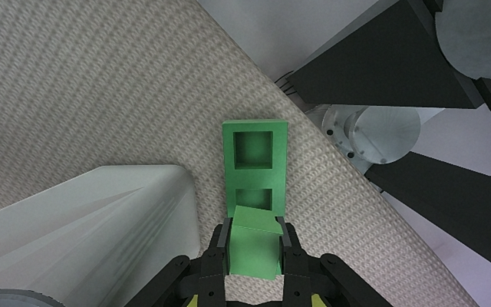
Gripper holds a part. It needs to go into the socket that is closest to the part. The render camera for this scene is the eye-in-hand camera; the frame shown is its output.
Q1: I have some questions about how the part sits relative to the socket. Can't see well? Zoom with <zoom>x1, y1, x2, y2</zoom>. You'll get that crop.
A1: <zoom>190, 150, 320, 280</zoom>
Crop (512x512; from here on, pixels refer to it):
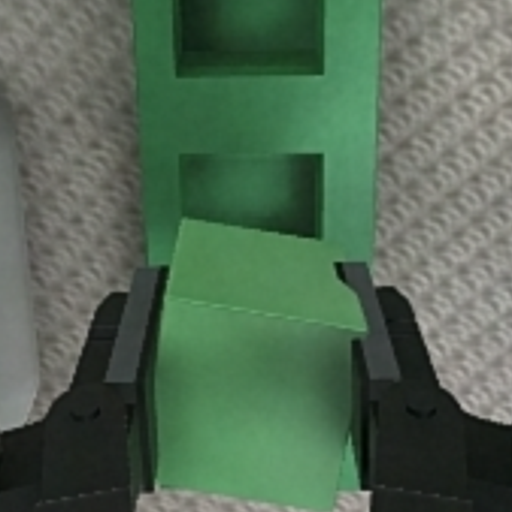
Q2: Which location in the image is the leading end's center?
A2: (249,305)
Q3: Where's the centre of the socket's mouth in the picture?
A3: (251,217)
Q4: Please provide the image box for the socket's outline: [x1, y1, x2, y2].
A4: [178, 152, 323, 279]
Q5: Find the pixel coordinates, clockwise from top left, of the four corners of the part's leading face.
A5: (182,216), (343,242), (316,391), (158,365)
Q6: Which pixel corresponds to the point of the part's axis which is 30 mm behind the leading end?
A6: (250,387)
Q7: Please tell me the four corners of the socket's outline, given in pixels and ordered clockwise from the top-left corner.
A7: (178,153), (323,152), (322,278), (183,279)
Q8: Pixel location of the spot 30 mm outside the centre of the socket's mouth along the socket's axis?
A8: (253,286)
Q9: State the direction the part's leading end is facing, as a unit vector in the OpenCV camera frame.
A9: [0.04, -0.12, 0.99]
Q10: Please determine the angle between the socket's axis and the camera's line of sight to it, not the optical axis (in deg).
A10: 30°
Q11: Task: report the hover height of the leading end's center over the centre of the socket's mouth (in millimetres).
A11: 34.0 mm
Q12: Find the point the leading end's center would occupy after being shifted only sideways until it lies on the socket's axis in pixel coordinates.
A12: (253,297)
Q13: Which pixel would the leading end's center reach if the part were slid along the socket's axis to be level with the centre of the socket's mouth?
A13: (248,224)
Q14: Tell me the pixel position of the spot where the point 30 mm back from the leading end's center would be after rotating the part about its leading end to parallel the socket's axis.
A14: (251,407)
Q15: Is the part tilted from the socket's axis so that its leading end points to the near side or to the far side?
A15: far side
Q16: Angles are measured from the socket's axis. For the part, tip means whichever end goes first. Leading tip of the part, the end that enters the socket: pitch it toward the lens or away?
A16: Toward the lens
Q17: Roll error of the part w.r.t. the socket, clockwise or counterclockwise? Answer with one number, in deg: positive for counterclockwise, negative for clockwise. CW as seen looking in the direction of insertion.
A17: -10
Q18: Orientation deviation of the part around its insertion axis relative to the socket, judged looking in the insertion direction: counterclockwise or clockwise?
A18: clockwise
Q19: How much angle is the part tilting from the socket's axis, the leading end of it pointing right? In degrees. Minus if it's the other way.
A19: 0
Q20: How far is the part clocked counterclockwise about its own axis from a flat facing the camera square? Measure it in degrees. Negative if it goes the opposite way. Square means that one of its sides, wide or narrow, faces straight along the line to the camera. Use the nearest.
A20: -9
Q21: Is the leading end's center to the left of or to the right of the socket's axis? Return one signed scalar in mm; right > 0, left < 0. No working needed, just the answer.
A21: -0.8
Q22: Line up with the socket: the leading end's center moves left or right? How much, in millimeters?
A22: right, 0.8 mm
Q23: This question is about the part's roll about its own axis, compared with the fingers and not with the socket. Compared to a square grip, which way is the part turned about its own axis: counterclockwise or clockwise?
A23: clockwise
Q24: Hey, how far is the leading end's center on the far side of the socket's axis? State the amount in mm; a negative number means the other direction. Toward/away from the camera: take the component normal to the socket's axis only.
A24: +2.1
